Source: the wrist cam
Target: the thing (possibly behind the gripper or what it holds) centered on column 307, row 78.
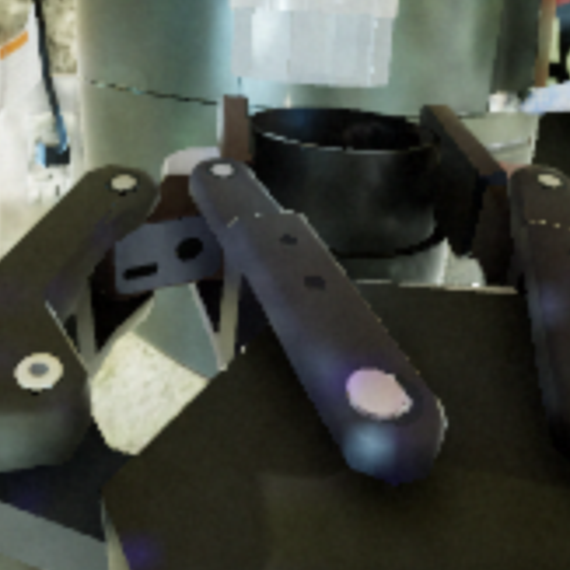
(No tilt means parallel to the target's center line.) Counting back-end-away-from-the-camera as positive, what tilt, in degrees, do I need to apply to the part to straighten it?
-5 degrees

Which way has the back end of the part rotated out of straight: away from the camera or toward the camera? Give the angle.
Away from the camera, 5°

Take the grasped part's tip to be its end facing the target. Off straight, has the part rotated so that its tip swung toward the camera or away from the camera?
Toward the camera

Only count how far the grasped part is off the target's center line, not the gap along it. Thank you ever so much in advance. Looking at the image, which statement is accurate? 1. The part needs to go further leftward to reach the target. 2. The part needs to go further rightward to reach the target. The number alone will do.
1

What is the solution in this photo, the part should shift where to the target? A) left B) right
A
